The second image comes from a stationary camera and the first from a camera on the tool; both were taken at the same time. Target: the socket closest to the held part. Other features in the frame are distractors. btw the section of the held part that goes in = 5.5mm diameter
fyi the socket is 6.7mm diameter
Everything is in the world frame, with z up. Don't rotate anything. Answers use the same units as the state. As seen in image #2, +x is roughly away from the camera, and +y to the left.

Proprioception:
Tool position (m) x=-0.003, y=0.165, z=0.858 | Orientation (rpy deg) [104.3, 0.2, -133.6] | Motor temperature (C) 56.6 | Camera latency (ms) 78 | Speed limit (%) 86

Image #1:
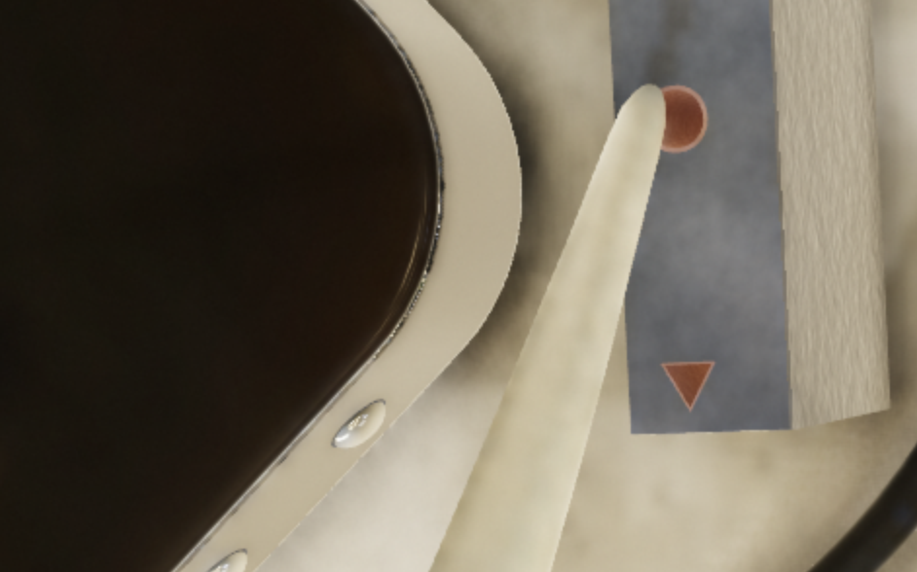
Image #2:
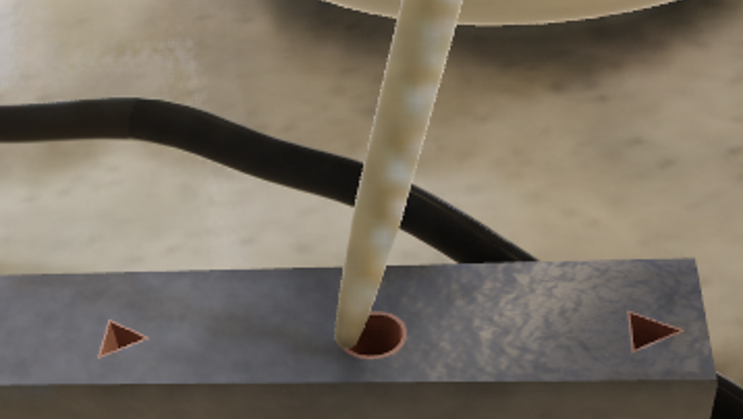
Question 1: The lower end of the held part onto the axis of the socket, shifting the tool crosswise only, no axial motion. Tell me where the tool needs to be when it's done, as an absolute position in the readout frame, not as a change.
x=0.000, y=0.162, z=0.858
